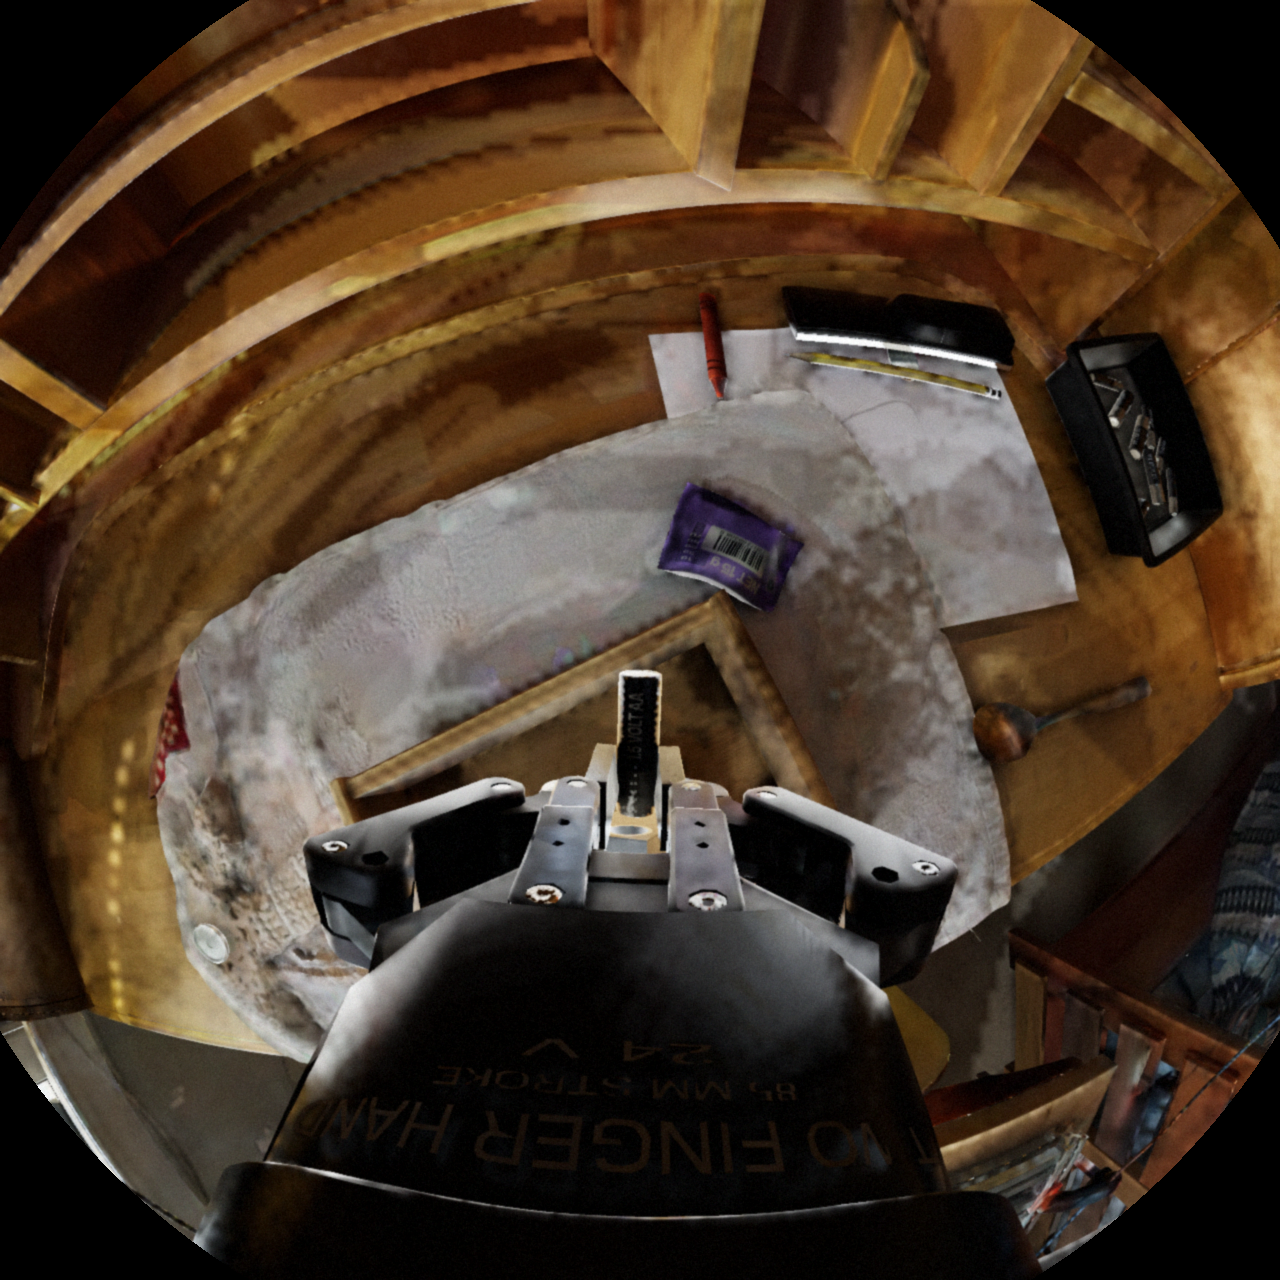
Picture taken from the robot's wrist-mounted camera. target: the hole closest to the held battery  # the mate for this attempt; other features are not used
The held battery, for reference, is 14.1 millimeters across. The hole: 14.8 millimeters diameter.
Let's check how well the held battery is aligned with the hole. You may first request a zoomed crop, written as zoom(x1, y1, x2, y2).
zoom(450, 610, 710, 870)
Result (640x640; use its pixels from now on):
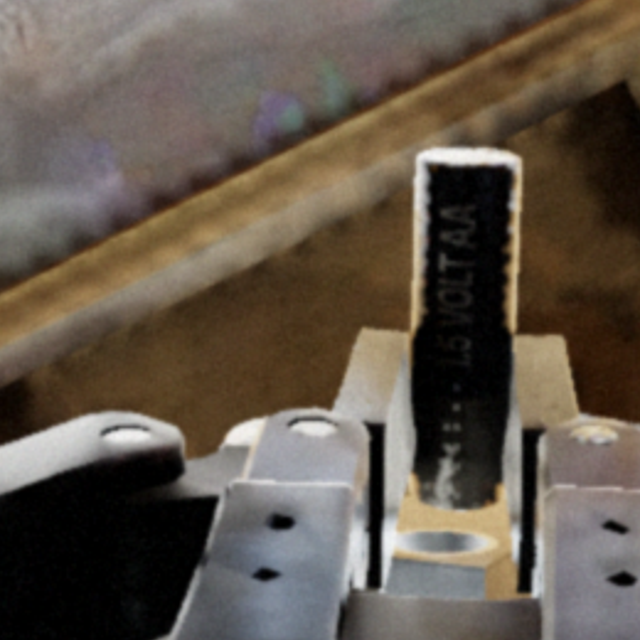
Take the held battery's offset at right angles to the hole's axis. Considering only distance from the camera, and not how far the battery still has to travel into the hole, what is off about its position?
It is too close to the camera
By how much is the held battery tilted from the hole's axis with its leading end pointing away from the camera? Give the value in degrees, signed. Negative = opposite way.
15
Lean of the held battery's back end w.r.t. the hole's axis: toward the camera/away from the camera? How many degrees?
toward, 15°
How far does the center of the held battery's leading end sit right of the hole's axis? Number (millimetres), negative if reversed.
2.7
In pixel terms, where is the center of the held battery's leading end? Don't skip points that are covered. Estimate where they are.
(457, 498)
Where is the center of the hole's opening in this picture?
(438, 541)
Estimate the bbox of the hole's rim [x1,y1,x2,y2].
[389, 531, 488, 553]
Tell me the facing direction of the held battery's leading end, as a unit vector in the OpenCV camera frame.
[-0.03, 0.99, 0.12]
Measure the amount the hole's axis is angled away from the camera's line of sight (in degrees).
77°
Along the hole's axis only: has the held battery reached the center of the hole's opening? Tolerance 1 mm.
no
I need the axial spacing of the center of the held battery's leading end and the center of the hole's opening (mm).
7.9 mm
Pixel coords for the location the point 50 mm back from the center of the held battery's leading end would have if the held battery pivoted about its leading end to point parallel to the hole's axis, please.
(463, 153)
